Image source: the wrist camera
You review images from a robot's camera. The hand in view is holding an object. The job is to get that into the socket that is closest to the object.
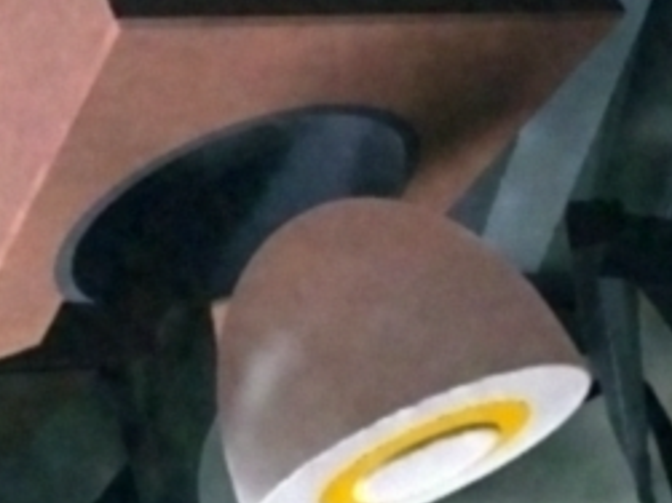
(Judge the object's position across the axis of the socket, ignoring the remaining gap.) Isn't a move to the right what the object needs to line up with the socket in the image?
No
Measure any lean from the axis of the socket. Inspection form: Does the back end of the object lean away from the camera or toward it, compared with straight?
The back end leans 2° toward the camera.
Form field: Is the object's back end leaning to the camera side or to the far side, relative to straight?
The back end leans 2° to the camera side.
